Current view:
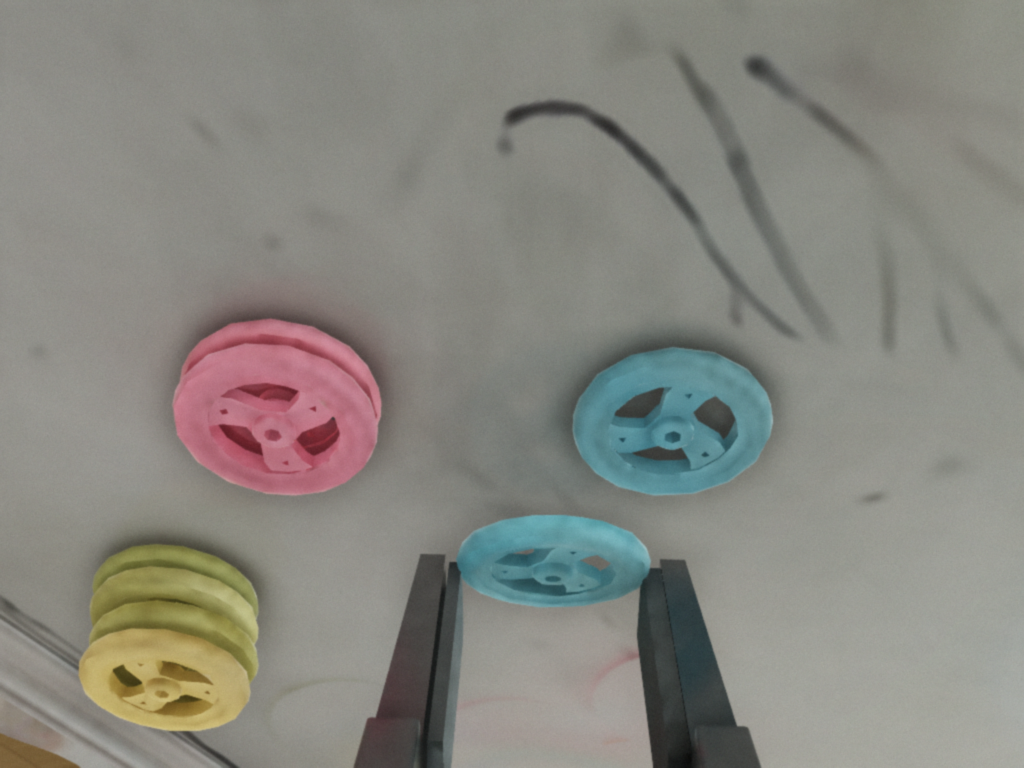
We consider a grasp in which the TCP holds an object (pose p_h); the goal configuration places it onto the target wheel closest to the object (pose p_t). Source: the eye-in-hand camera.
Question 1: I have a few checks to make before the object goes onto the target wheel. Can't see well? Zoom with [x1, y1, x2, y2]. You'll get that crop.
[240, 160, 840, 760]
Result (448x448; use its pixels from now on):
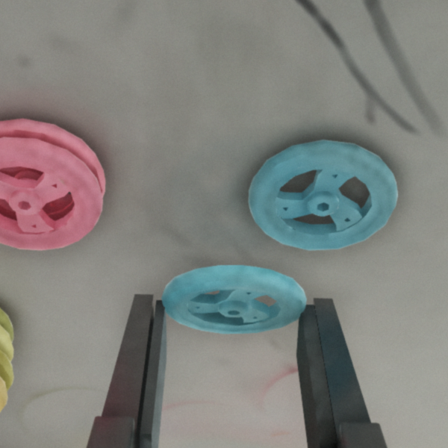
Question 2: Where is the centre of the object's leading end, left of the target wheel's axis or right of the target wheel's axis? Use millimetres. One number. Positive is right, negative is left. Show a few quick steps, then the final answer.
Leading end at (234, 290), target wheel at (322, 206)
Gap along the axis ≈ 7.9 mm
Pushed straight on, it lands at (234, 262)
Its miss has a component of 90.1 px left
Scale that way ≈ 4.72 px/mm
Offset = 90.1 / 4.72 = 19.1 mm
Answer: -19.1
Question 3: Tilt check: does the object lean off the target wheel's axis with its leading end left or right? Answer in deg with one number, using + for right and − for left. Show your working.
Leading end at (234, 290)
10 mm back along its center line: (233, 335)
If it were straight, that would be at (233, 329)
The difference has a component of 0.7 px left
At about 4.83 px/mm, that's 0.7 / 4.83 = 0.1 mm
Its back end leans asin(0.1 / 10) = 1° that way, so its leading end points right
Answer: 1
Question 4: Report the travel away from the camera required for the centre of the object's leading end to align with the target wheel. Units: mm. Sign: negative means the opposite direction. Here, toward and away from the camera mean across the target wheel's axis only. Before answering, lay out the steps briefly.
Leading end at (234, 290), target wheel at (322, 206)
Gap along the axis ≈ 7.9 mm
Pushed straight on, it lands at (234, 262)
Its miss has a component of 52.6 px away from the camera
Scale that way ≈ 3.09 px/mm
Offset = 52.6 / 3.09 = 17.0 mm
Answer: -17.0
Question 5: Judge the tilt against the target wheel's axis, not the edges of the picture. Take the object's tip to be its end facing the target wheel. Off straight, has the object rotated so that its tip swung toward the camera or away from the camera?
Toward the camera
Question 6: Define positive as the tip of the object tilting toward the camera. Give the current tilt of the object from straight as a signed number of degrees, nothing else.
14
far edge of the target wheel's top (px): (321, 254)
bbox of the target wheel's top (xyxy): [250, 154, 396, 253]
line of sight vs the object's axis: 67°
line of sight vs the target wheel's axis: 47°
